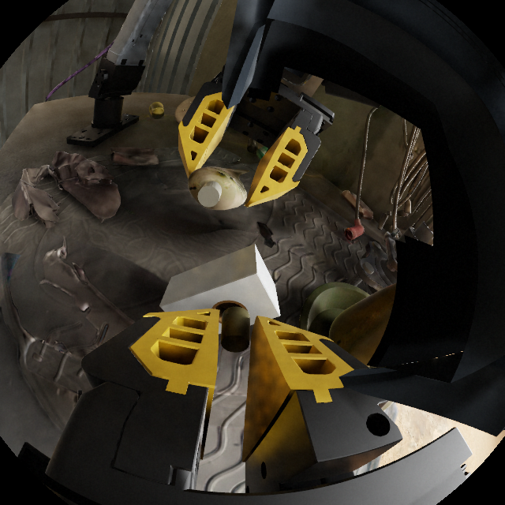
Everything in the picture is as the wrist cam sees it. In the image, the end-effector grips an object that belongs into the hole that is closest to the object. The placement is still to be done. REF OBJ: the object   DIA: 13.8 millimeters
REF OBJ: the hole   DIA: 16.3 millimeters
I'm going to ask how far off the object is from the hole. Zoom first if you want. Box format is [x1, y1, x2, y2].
[200, 260, 310, 370]
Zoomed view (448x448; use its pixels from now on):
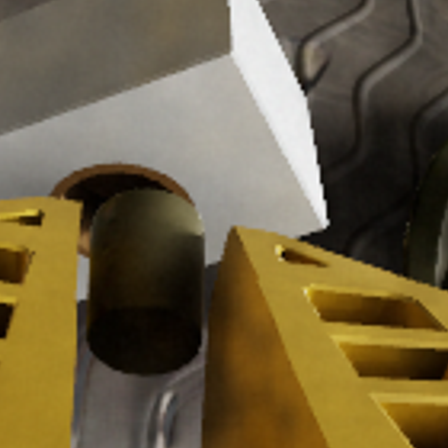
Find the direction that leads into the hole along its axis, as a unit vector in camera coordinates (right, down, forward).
[-0.03, -0.52, 0.85]
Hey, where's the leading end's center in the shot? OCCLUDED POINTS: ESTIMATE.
x=147, y=230
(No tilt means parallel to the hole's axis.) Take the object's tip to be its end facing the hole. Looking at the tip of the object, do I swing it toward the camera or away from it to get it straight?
Toward
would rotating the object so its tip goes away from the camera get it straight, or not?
no
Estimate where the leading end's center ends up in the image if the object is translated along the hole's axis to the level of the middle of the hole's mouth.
x=148, y=198
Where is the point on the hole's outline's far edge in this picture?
x=119, y=257
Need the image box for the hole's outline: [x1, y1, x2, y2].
[58, 172, 184, 257]
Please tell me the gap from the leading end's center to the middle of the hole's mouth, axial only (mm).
5
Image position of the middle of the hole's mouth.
x=121, y=217
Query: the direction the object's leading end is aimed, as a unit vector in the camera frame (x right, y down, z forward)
[-0.04, -0.44, 0.90]
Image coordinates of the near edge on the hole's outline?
x=122, y=172
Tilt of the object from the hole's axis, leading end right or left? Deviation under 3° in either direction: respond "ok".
ok
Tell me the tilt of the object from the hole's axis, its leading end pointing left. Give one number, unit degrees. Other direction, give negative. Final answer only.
0
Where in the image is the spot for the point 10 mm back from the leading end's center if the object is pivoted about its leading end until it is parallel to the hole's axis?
x=145, y=295
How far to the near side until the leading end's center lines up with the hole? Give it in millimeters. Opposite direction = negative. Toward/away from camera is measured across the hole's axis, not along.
-4
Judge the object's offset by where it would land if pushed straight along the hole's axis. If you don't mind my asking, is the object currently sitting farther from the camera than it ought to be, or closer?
closer
